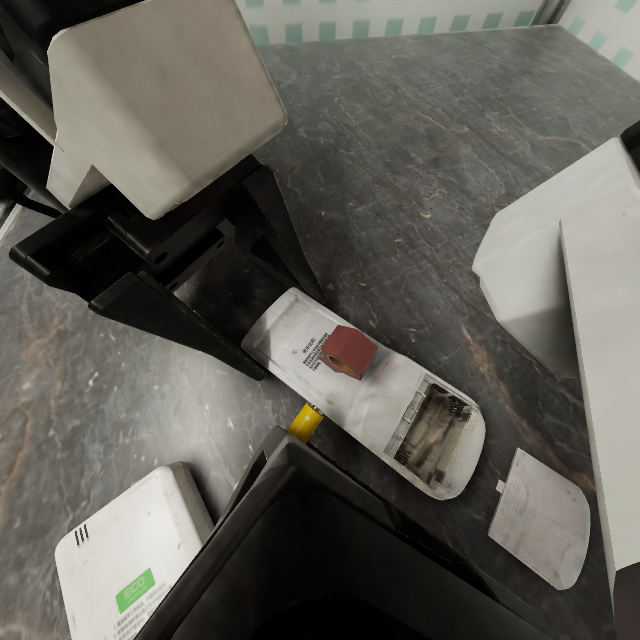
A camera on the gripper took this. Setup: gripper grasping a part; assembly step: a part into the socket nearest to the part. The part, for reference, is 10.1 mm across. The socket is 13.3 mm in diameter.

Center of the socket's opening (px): x=340, y=365
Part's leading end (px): x=317, y=406
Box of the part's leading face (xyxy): [308, 399, 325, 413]
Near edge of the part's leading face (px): x=316, y=408
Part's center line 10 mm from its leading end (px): x=304, y=425
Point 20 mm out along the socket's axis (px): x=315, y=400
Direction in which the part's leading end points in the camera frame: [0.60, -0.78, 0.17]
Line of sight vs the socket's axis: 77°
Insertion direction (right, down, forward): [0.59, -0.74, 0.32]
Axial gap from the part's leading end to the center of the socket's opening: 21.4 mm
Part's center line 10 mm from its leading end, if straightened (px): x=304, y=426
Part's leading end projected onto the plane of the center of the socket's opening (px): x=342, y=369

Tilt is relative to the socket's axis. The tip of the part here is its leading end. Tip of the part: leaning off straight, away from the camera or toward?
Toward

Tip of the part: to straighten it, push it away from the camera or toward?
Away
